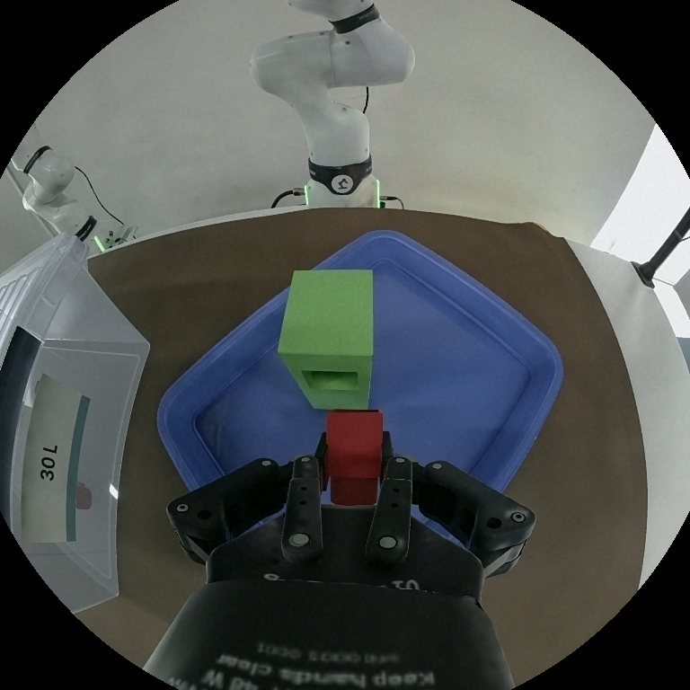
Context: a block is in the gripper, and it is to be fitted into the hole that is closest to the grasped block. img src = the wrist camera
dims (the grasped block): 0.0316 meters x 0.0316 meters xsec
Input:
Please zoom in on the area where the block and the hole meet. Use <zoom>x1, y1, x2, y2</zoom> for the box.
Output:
<zoom>290, 340, 510, 560</zoom>
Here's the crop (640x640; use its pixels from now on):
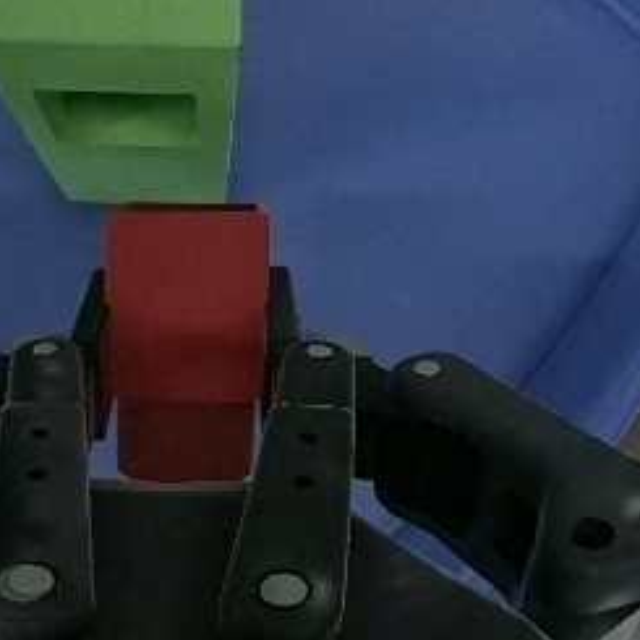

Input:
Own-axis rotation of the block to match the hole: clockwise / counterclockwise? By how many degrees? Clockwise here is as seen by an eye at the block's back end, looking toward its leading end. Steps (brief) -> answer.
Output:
Across its leading end, its midline runs from [117, 205] to [266, 207]
Matched to the hole, that would run from [116, 205] to [266, 207]
So it's rolled about 1° counterclockwise
Final answer: 1° clockwise

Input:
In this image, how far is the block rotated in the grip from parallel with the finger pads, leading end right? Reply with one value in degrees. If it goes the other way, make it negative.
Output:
1

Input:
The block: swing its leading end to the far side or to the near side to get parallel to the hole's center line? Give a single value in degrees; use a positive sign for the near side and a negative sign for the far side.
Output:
-17

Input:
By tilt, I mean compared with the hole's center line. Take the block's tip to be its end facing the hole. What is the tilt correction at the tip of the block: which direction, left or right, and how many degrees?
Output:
Right, 2°

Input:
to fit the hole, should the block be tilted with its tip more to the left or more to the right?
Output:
right

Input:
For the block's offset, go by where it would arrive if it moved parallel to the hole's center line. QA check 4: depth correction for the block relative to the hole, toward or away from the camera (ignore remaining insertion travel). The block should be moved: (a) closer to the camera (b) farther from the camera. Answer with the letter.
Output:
a

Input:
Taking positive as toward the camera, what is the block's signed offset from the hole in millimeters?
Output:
-3.2 mm

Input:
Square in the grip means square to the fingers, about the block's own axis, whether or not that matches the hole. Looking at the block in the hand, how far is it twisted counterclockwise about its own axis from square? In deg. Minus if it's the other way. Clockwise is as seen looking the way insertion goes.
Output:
2

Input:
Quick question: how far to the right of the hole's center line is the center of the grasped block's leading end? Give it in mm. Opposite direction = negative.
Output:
16.2

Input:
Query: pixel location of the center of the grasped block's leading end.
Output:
[191, 206]

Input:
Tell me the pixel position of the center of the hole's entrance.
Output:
[120, 121]

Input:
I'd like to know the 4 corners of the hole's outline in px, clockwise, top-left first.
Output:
[29, 89], [196, 94], [197, 147], [58, 142]

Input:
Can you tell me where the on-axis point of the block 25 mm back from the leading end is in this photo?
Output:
[189, 322]

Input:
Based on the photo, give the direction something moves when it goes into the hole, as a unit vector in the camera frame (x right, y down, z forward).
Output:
[0.05, -0.88, 0.47]

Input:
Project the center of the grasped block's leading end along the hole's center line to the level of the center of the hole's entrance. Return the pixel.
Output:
[194, 130]
